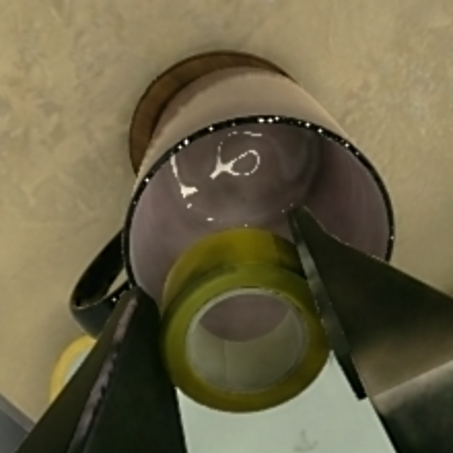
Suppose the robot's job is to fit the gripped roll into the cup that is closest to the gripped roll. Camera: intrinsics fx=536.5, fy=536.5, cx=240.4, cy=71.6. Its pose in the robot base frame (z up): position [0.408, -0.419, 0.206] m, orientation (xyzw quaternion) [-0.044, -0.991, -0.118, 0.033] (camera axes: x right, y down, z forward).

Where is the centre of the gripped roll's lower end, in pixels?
(242, 299)

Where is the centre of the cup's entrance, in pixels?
(261, 244)

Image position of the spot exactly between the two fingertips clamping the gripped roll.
(235, 288)

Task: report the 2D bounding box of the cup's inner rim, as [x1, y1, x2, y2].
[131, 123, 386, 353]

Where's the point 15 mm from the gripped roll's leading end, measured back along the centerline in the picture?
(246, 334)

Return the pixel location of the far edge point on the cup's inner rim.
(278, 351)

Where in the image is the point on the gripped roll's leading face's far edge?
(253, 364)

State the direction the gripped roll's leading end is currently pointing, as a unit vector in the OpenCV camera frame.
[-0.07, -0.24, 0.97]

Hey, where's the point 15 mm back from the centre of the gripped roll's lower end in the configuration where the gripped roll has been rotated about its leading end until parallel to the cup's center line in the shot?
(246, 334)

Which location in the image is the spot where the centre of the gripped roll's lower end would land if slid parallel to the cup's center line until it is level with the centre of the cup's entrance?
(237, 263)

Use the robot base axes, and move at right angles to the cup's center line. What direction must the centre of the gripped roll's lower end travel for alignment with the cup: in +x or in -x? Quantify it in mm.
-x, 8.2 mm

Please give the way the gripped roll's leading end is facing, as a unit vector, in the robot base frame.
[0.00, 0.00, -1.00]

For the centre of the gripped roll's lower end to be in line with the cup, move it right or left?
right

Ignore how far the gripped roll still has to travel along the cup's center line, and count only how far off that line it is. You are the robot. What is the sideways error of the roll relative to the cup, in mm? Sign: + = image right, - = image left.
-8.7 mm

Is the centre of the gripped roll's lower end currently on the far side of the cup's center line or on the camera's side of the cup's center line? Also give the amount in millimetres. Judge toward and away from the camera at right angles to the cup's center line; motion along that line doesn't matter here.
far side, 5.6 mm

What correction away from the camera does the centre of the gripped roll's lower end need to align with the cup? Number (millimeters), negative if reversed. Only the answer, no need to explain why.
-5.6
